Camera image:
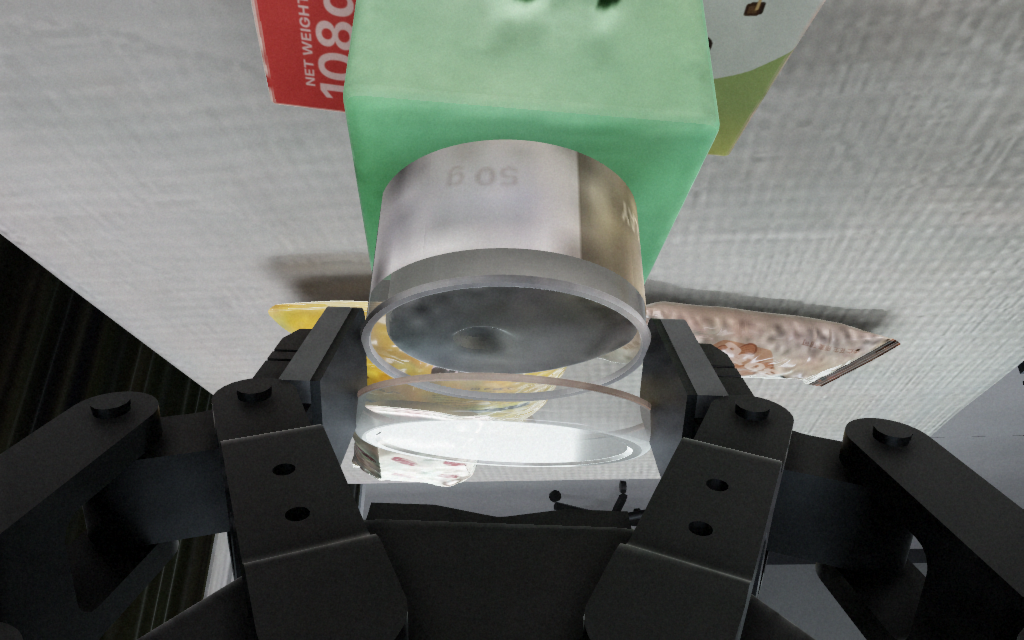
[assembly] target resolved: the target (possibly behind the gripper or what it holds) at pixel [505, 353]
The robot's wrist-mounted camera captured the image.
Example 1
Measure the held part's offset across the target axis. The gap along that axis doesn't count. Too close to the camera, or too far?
Too far.
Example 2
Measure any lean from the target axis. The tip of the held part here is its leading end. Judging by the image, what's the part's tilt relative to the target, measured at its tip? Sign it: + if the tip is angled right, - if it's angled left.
2°
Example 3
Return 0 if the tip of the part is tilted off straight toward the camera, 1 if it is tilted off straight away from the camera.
0
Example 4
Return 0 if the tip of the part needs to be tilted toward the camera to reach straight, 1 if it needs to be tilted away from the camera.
1
